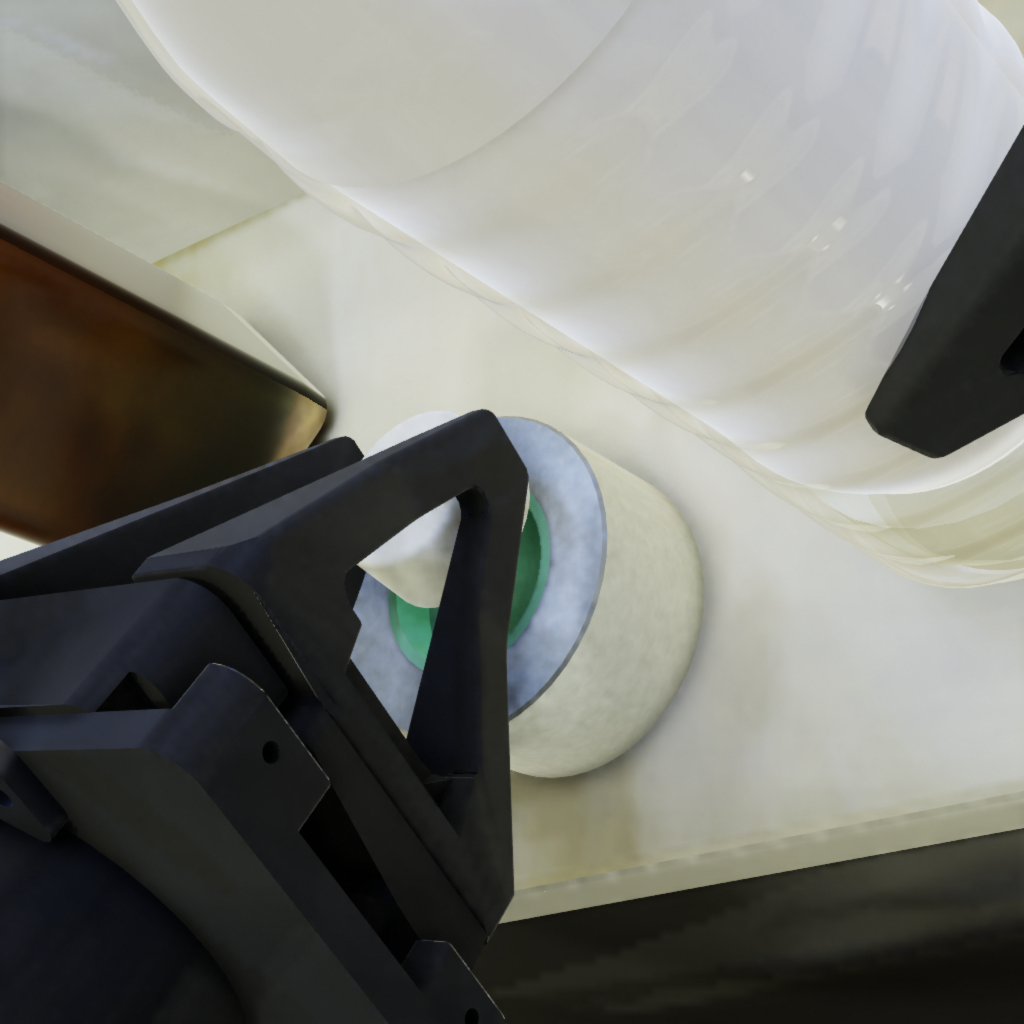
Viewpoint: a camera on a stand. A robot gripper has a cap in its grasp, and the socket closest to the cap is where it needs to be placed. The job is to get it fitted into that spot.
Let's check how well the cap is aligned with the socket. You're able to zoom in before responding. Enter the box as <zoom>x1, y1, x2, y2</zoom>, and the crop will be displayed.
<zoom>270, 310, 700, 740</zoom>
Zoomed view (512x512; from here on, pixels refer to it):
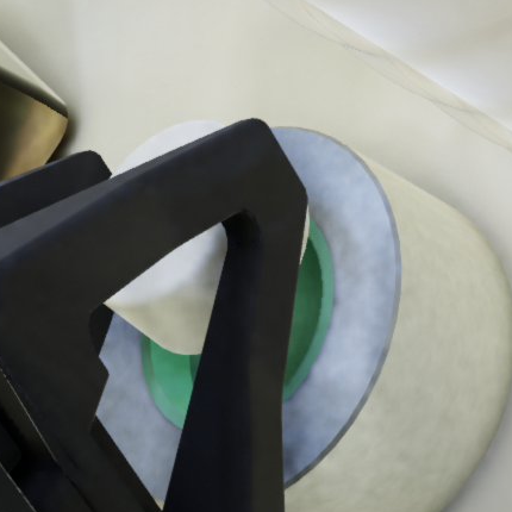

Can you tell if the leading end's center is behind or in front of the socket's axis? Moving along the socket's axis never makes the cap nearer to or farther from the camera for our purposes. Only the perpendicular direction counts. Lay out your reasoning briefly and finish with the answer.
Leading end at (224, 260), socket at (233, 314)
Gap along the axis ≈ 8.3 mm
Pushed straight in, it lands at (261, 278)
Its miss has a component of 9.4 px toward the viewer
Scale that way ≈ 4.86 px/mm
Offset = 9.4 / 4.86 = 1.9 mm
Answer: In front

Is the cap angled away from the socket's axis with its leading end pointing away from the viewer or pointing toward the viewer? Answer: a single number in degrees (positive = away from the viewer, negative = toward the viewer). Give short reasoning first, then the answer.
Leading end at (224, 260)
10 mm back along its center line: (180, 225)
If it were straight, that would be at (178, 238)
The difference has a component of 4.7 px away from the viewer
At about 4.87 px/mm, that's 4.7 / 4.87 = 1.0 mm
Its tail end leans asin(1.0 / 10) = 6° that way, so its leading end points toward the viewer
Answer: -6

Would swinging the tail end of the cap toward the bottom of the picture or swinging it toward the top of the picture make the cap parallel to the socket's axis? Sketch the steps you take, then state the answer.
Leading end at (224, 260)
10 mm back along its center line: (180, 225)
If it were straight, that would be at (178, 238)
The difference has a component of 12.0 px toward the top of the picture
At about 7.14 px/mm, that's 12.0 / 7.14 = 1.7 mm
Its tail end leans asin(1.7 / 10) = 10° that way, so its leading end points toward the bottom of the picture
Answer: Down

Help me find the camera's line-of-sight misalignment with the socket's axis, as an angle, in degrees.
45

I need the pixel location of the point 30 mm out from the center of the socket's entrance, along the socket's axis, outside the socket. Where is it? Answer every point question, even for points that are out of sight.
(92, 250)

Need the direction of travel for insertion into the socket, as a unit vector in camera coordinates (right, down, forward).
[0.62, 0.32, 0.72]

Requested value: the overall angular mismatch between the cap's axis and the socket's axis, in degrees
11
